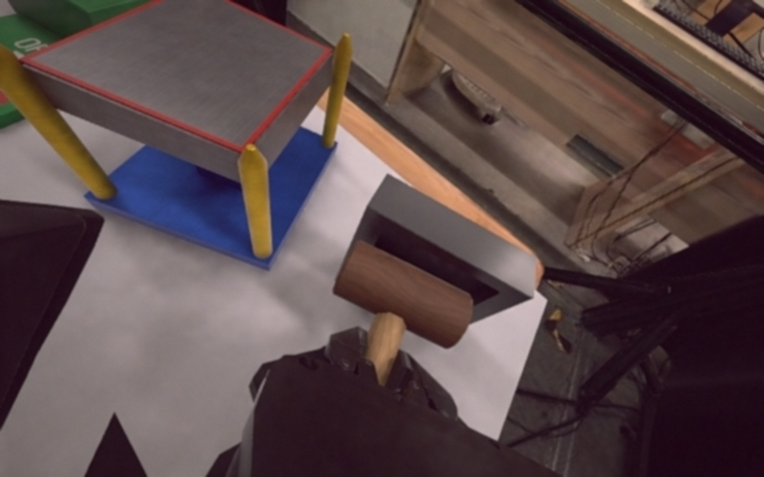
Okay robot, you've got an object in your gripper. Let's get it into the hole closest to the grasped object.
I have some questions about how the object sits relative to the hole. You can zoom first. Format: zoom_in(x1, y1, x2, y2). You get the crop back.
zoom_in(270, 150, 540, 420)
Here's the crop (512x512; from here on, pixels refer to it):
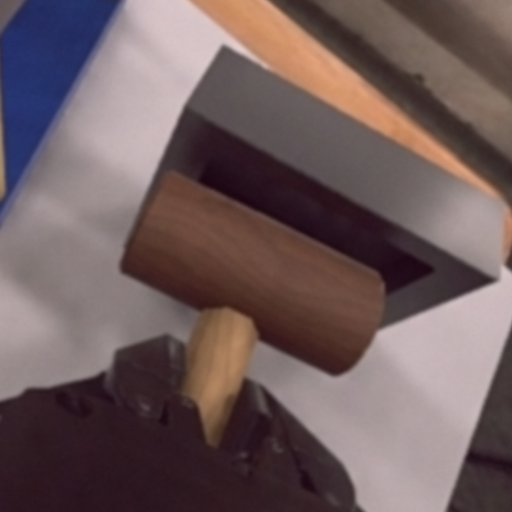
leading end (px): (269, 223)
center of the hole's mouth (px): (301, 233)
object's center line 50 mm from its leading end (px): (210, 369)
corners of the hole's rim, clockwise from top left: (217, 146), (438, 270), (369, 304), (184, 202)
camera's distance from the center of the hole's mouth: 18.4 cm
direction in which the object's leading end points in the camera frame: [0.39, -0.81, 0.44]
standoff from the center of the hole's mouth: 4.7 mm
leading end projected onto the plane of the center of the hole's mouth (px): (273, 213)
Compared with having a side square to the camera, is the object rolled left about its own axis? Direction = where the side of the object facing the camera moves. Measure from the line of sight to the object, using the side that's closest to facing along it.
no
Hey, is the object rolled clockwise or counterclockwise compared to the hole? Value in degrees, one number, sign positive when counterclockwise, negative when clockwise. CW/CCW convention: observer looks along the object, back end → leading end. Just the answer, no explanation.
+1.9
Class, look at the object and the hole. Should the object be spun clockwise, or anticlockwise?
clockwise
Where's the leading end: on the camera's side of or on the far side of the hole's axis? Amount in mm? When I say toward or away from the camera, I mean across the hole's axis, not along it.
camera's side, 5.6 mm
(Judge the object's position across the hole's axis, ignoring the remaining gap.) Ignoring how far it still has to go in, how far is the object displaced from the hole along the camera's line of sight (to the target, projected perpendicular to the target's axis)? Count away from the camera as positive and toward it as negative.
-5.6 mm
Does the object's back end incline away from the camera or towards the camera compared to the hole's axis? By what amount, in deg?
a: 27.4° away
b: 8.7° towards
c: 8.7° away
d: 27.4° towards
c
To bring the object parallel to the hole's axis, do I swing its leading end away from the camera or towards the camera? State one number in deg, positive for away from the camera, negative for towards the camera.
+8.7
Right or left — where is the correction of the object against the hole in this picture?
Right
